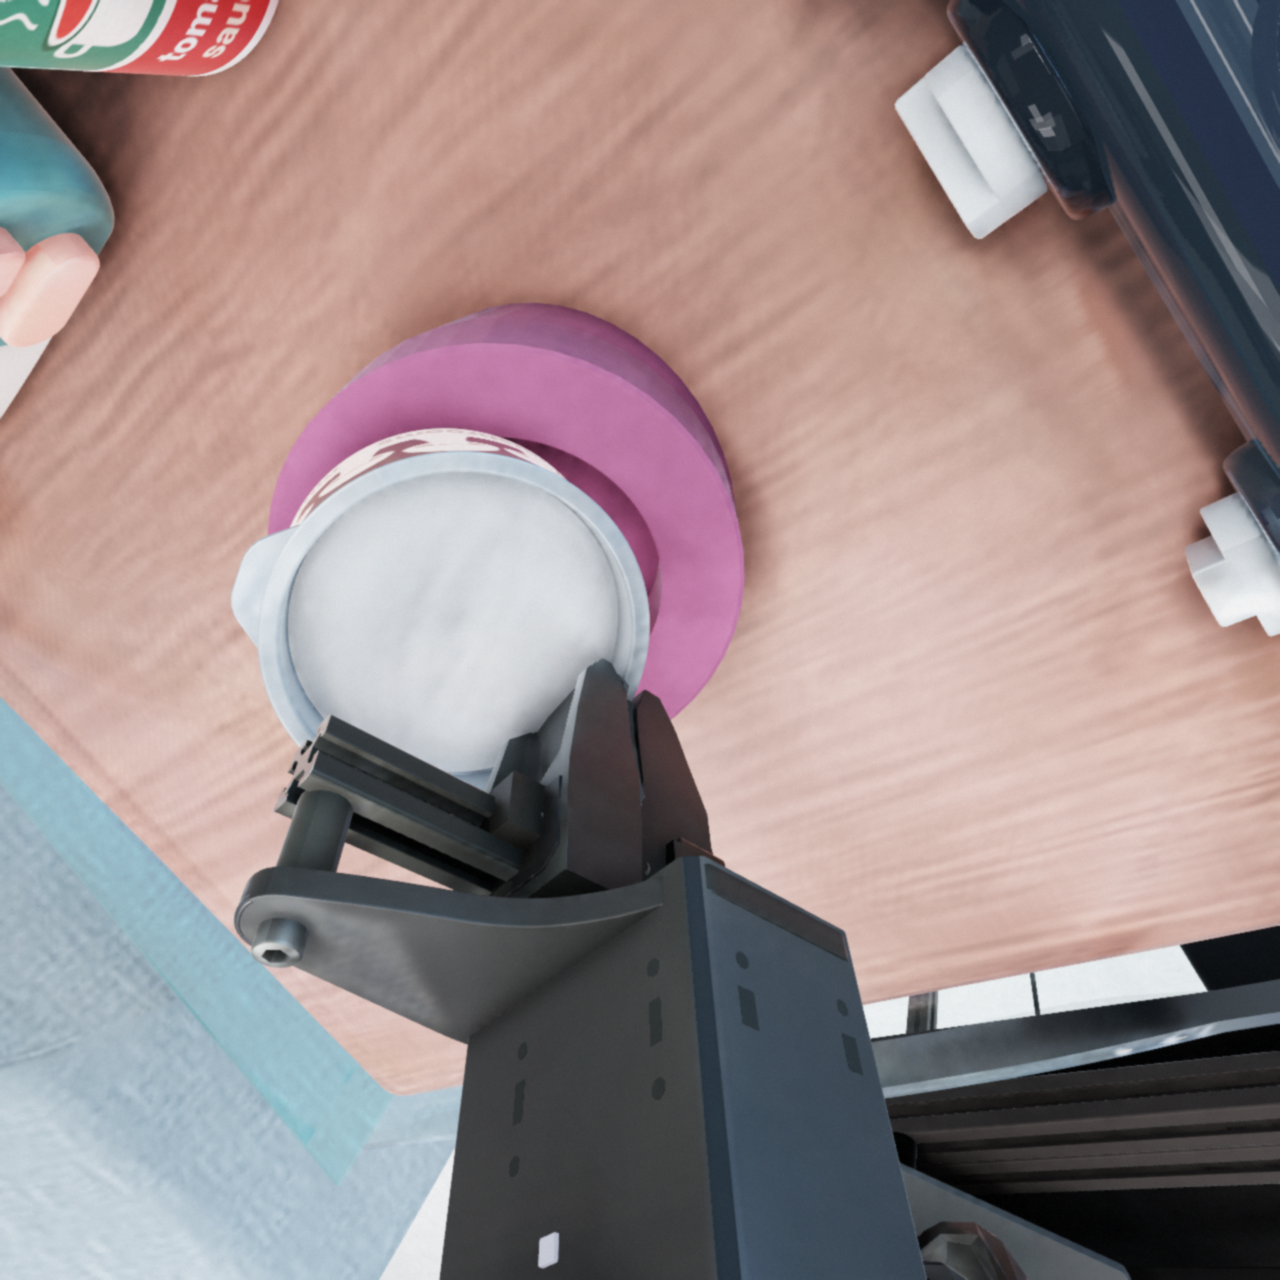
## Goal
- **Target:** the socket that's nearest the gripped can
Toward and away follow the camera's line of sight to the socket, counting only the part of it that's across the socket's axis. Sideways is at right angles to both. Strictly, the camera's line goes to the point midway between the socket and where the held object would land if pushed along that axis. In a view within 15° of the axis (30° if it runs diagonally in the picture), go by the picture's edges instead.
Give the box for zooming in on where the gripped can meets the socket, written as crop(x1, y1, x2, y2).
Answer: crop(110, 150, 800, 840)
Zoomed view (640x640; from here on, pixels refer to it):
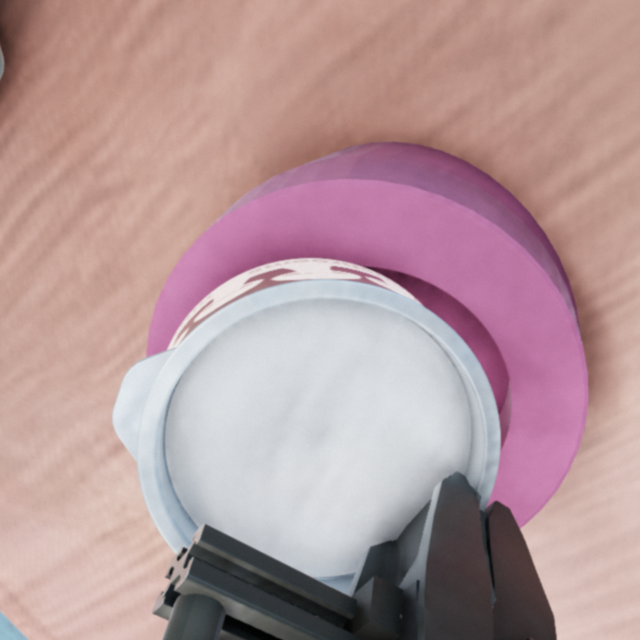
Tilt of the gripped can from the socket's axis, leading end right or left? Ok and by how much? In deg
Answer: Left, 11 degrees
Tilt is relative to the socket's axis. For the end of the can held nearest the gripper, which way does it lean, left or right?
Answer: right
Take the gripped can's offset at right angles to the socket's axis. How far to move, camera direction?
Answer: 1.6 mm away from the camera.
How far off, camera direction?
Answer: 1.6 mm too close to the camera.
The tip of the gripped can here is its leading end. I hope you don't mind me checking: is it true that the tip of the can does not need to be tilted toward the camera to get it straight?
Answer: No
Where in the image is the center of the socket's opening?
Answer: (369, 404)
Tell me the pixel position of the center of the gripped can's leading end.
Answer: (315, 407)
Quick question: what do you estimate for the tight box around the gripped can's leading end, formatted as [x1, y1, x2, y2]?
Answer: [157, 257, 459, 539]
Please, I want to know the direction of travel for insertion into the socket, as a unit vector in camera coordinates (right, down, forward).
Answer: [0.00, -0.52, 0.85]
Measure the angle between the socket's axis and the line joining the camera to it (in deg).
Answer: 29 degrees
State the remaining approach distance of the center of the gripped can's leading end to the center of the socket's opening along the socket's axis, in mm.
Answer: 11.9 mm
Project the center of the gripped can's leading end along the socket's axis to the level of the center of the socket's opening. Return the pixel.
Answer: (325, 383)
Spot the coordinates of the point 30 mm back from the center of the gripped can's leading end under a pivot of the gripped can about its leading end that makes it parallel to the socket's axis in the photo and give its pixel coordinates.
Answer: (287, 481)
